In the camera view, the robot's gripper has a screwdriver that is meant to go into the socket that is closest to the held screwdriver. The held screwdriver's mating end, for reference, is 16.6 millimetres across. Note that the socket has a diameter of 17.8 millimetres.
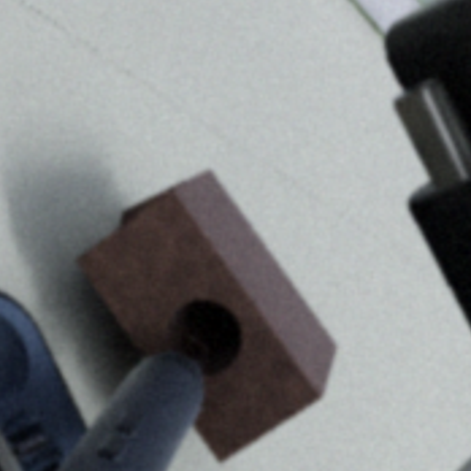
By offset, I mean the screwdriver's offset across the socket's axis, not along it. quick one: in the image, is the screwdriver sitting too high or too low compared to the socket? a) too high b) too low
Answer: b
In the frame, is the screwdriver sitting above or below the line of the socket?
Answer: Below
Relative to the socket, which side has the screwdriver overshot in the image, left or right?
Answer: Left
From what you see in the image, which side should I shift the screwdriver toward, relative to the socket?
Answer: The right
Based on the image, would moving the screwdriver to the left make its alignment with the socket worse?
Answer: Yes
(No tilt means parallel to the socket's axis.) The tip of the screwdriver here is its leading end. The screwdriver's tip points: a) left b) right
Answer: b
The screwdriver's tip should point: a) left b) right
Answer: a
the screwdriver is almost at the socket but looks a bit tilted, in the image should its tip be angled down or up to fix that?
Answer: its tip should be angled down.
